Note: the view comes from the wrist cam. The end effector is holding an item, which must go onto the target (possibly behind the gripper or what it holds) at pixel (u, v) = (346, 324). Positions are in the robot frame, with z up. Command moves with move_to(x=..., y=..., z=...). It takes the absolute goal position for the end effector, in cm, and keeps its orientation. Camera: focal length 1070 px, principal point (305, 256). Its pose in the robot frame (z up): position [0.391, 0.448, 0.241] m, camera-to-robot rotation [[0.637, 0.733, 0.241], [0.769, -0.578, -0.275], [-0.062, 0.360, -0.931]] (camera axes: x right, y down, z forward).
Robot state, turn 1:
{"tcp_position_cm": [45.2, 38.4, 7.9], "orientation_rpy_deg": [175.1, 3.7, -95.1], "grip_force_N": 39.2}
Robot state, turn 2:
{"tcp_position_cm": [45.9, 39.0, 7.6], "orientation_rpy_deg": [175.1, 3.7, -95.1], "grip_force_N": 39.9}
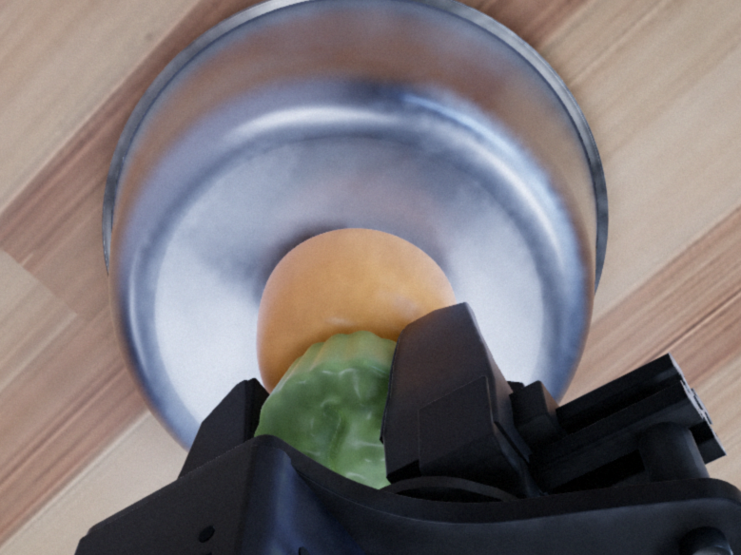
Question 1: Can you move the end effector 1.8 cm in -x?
move_to(x=44.1, y=39.0, z=7.6)
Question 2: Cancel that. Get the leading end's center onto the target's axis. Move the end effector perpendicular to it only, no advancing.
move_to(x=46.1, y=38.5, z=7.6)
